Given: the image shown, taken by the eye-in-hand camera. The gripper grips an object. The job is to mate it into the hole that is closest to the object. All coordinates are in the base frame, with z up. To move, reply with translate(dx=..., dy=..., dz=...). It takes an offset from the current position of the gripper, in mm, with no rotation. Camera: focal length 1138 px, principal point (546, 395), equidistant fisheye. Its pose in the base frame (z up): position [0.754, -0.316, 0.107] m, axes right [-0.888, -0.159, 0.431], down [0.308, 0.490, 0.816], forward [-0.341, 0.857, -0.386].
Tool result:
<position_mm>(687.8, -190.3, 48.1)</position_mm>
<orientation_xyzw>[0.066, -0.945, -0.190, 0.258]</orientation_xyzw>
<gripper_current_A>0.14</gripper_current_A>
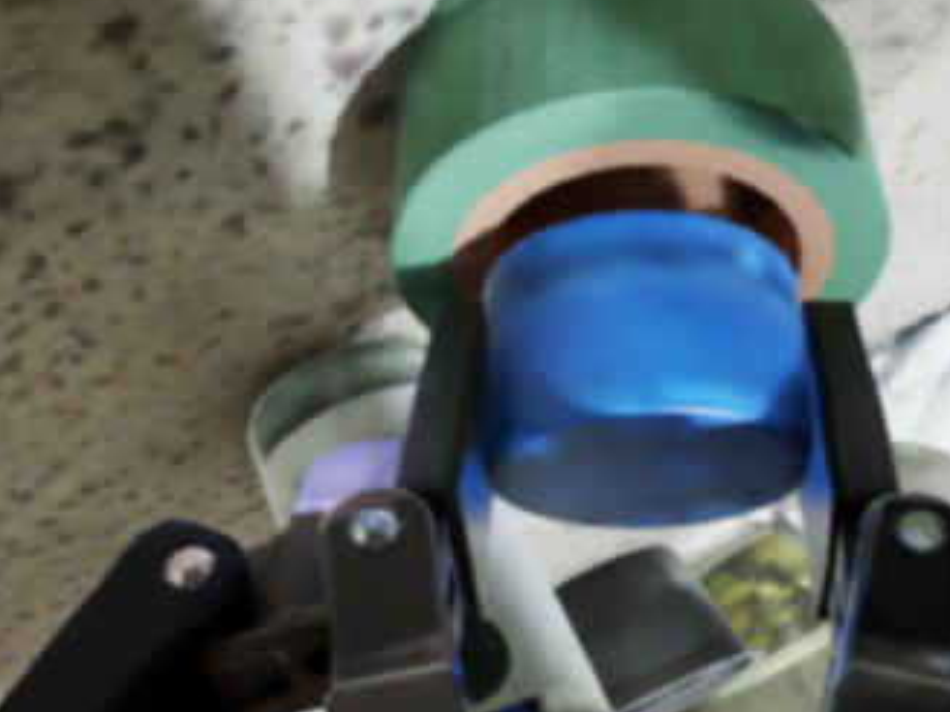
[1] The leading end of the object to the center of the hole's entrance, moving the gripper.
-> translate(dx=-1.8, dy=-0.5, dz=-2.6)
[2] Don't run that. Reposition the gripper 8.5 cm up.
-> translate(dx=0.0, dy=0.0, dz=85.0)
